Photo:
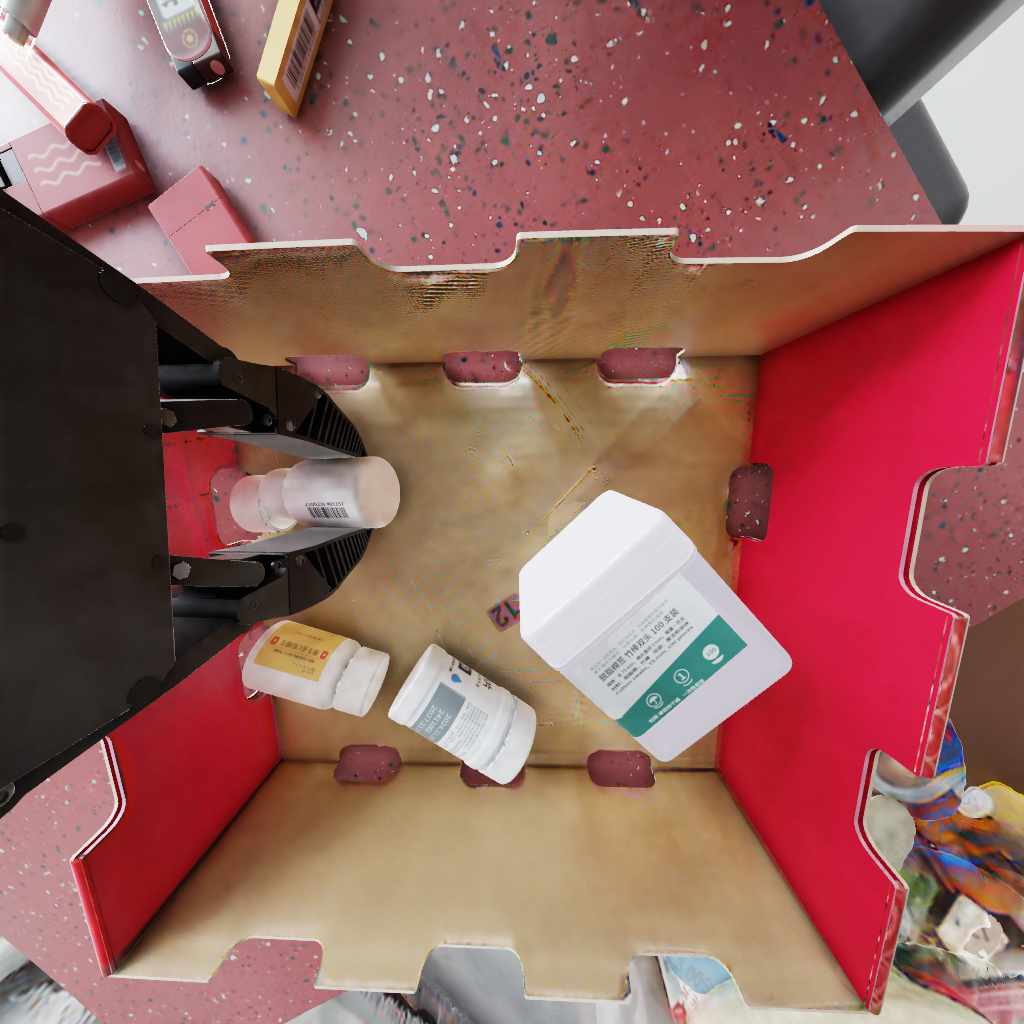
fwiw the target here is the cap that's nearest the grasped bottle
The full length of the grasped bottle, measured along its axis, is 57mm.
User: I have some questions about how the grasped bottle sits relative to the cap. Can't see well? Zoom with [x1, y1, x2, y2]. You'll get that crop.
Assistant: [230, 380, 440, 590]
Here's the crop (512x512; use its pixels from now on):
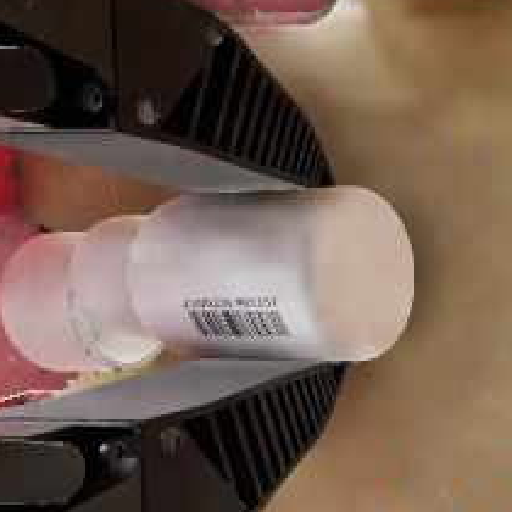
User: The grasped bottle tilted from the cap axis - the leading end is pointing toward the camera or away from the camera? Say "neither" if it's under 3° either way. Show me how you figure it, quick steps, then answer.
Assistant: Leading end at [130, 278]
50 mm back along its center line: [336, 274]
If it were straight, that would be at [364, 274]
The difference has a component of 22.9 px toward the camera
At about 2.28 px/mm, that's 22.9 / 2.28 = 10.0 mm
Its tail end leans asin(10.0 / 50) = 12° that way, so its leading end points away from the camera
Final answer: Away
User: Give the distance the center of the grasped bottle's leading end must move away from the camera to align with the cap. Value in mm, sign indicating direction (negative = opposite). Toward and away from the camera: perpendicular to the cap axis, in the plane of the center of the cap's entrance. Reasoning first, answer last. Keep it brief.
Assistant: Leading end at [130, 278], cap at [128, 300]
Gap along the axis ≈ 3.1 mm
Pushed straight in, it lands at [116, 278]
Its miss has a component of 10.4 px toward the camera
Scale that way ≈ 3.51 px/mm
Offset = 10.4 / 3.51 = 3.0 mm
Final answer: 3.0
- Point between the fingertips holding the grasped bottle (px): [286, 276]
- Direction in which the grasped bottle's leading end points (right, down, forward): [-0.97, 0.00, 0.24]
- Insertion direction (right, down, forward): [-1.00, 0.01, 0.04]
